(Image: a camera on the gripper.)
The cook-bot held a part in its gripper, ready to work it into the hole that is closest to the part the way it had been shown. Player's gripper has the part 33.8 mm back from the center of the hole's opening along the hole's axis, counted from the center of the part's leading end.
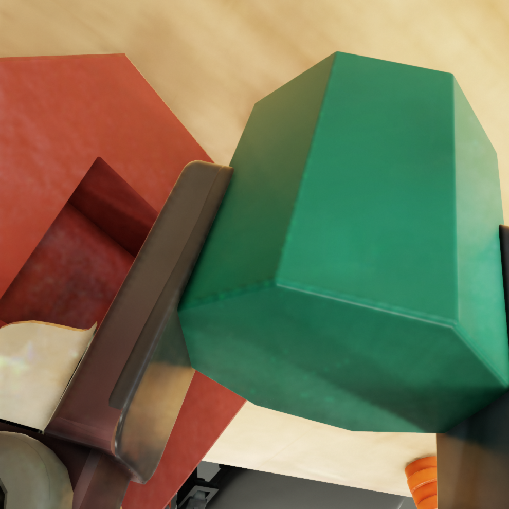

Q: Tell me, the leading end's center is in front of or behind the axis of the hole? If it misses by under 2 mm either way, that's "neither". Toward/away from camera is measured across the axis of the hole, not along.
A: neither
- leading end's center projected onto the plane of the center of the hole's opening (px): [125, 297]
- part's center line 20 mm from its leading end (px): [354, 250]
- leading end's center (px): [252, 278]
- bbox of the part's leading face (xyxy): [172, 167, 304, 409]
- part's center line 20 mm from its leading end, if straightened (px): [363, 262]
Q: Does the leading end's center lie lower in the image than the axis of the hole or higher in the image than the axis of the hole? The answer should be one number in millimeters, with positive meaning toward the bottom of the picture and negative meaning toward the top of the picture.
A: 3.5
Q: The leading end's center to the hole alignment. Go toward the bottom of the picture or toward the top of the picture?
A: up
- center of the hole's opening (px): [125, 281]
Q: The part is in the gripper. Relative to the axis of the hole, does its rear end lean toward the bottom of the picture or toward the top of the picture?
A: up
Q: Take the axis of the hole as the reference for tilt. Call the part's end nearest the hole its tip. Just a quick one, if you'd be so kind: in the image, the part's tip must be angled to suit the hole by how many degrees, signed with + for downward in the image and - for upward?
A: -5.6°
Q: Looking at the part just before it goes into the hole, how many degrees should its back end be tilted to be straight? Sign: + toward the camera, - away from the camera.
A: -6.1°
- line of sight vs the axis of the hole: 38.1 degrees
